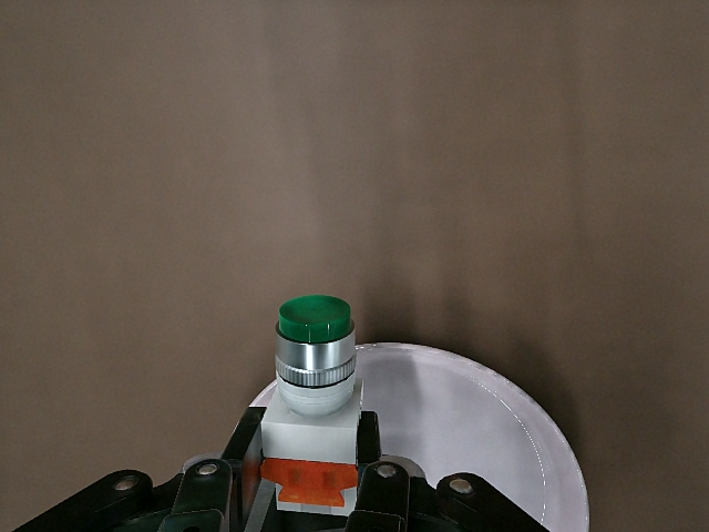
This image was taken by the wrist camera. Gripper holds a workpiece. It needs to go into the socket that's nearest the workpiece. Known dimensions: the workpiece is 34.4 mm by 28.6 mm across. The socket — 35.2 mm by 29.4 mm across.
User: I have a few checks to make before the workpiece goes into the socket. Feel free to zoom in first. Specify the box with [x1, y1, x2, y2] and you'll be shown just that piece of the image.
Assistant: [130, 202, 460, 532]
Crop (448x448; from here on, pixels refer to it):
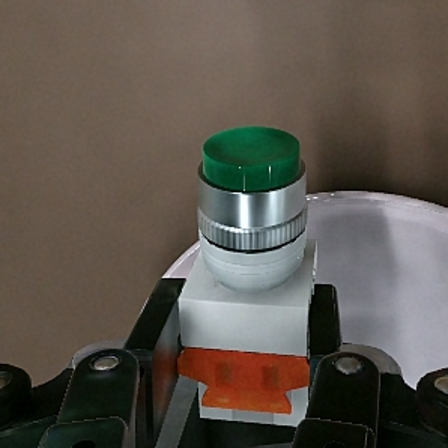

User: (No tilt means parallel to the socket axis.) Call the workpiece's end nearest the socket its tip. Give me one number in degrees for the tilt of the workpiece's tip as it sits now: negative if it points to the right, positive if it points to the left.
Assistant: +7°

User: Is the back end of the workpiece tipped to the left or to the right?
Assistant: right

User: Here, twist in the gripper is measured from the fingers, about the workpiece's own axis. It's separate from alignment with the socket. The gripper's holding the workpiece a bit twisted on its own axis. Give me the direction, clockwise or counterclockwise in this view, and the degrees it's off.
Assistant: Clockwise, 6°

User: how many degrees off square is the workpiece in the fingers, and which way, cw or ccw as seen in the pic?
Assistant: 6° cw

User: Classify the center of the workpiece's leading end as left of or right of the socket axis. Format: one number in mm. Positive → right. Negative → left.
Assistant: 4

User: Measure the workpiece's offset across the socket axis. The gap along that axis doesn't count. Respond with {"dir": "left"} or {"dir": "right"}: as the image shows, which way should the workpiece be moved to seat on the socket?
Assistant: {"dir": "left"}

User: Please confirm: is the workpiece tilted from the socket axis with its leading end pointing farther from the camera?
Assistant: Yes

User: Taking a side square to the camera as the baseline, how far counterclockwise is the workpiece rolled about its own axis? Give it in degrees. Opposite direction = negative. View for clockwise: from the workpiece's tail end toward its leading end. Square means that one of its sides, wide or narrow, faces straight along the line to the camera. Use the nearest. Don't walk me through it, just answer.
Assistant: -11

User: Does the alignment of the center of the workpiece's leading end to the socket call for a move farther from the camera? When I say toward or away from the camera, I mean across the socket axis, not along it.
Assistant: Yes

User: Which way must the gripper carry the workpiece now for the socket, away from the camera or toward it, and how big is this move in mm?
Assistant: Away from the camera, 15 mm.

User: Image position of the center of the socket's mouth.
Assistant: [242, 410]

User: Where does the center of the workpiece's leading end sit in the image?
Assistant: [256, 407]

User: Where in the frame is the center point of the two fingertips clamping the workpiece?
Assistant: [251, 321]

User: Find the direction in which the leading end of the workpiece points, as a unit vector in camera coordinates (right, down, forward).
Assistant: [-0.01, 0.94, 0.33]

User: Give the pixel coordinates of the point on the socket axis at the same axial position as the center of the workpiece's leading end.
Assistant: [236, 379]

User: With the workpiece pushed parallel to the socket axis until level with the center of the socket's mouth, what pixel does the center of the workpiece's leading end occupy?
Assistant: [262, 441]

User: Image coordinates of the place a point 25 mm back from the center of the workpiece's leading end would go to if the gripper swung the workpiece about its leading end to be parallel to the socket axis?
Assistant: [240, 328]
